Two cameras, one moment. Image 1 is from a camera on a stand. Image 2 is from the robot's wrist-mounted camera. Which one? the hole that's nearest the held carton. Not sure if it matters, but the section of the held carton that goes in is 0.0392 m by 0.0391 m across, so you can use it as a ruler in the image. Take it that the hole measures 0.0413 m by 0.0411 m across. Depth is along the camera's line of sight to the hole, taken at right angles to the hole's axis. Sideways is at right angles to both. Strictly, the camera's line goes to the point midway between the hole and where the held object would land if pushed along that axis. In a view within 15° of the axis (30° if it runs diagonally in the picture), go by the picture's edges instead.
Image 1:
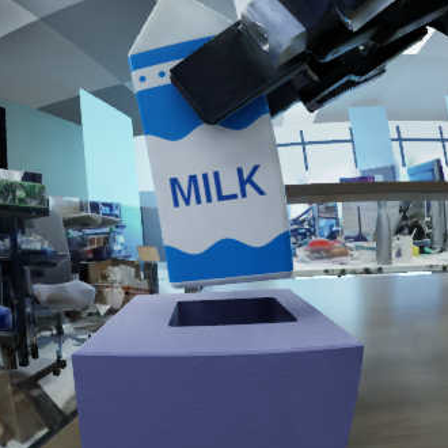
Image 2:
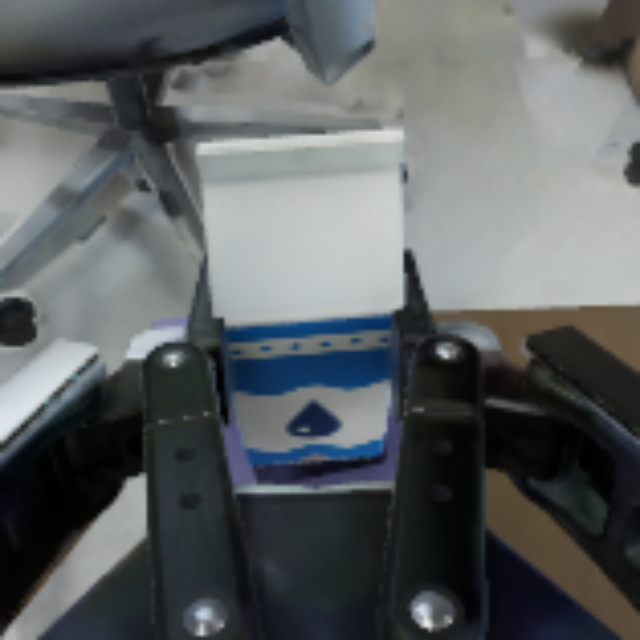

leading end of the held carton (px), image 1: [234, 275]
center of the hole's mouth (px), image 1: [229, 310]
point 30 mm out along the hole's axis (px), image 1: [225, 225]
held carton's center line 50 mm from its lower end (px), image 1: [211, 133]
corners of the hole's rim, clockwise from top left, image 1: [177, 301], [274, 296], [299, 321], [167, 327]
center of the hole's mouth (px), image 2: [309, 413]
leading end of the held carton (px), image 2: [311, 404]
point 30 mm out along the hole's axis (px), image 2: [315, 372]
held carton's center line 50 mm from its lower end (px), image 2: [307, 312]
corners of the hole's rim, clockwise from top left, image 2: [234, 366], [357, 345], [389, 463], [257, 488]
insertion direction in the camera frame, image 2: [-0.03, 0.50, 0.87]
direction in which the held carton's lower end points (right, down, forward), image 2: [0.04, 0.55, 0.84]
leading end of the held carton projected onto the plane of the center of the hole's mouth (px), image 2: [309, 419]
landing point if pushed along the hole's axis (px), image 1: [235, 310]

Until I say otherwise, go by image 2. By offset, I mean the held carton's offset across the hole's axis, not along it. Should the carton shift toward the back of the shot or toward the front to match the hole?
Toward the back

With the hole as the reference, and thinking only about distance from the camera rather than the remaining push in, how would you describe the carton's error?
Closer to the camera than the target

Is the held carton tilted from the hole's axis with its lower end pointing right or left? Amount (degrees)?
right, 4°

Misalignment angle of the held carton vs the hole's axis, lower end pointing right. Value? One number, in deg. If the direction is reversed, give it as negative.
4

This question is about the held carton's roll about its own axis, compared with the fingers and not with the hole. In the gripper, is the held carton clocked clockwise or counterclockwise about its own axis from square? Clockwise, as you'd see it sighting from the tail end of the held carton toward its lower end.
counterclockwise

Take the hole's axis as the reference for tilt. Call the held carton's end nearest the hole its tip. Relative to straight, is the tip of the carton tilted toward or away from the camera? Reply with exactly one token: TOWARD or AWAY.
TOWARD

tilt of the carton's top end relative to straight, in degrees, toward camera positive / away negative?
-3°

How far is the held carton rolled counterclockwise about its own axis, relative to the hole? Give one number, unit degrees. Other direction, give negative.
-8

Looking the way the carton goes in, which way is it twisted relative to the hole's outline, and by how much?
Clockwise, 8°

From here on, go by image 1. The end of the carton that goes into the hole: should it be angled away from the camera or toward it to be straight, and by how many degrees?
Toward the camera, 3°

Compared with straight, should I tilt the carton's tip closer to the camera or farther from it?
Closer to the camera.
